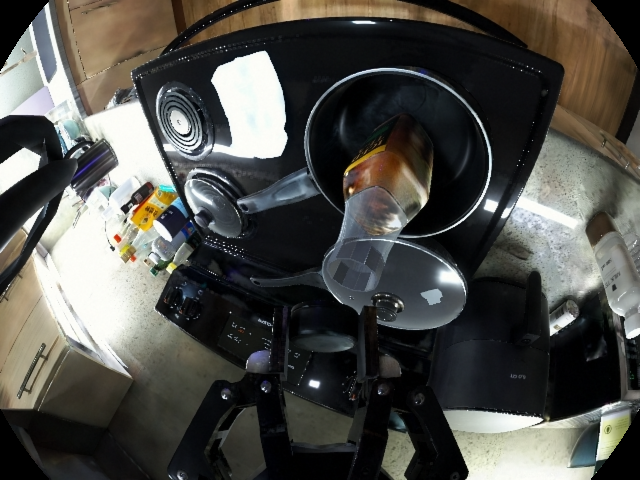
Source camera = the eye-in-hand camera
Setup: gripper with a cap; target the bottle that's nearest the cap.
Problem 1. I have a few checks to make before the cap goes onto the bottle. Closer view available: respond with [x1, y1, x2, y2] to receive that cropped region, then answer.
[270, 220, 420, 370]
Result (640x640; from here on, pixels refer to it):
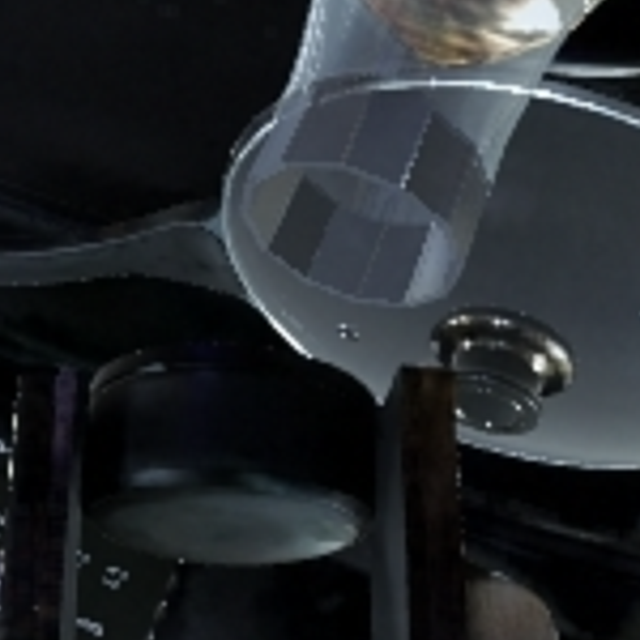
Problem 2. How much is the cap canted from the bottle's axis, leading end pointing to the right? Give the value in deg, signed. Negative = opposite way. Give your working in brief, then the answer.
Leading end at (234, 398)
10 mm back along its center line: (231, 465)
If it were straight, that would be at (206, 460)
The difference has a component of 25.2 px to the right
At about 7.44 px/mm, that's 25.2 / 7.44 = 3.4 mm
Its back end leans asin(3.4 / 10) = 20° that way, so its leading end points to the left
So: -20
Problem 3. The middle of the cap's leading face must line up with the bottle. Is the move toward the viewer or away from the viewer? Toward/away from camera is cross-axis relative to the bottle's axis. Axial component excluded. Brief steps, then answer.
Leading end at (234, 398), bottle at (348, 238)
Gap along the axis ≈ 27.3 mm
Pushed straight on, it lands at (304, 245)
Its miss has a component of 23.9 px away from the viewer
Scale that way ≈ 3.54 px/mm
Offset = 23.9 / 3.54 = 6.8 mm
So: Toward
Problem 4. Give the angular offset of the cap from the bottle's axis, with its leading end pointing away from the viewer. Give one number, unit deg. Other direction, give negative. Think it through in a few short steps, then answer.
If it were straight, the cap would be seen about 68° from end-on
It's seen about 65° from end-on
Its back end leans 68 - 65 = 3° toward the viewer, so its leading end points away from the viewer
So: 3
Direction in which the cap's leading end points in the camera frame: [0.05, -0.75, 0.66]
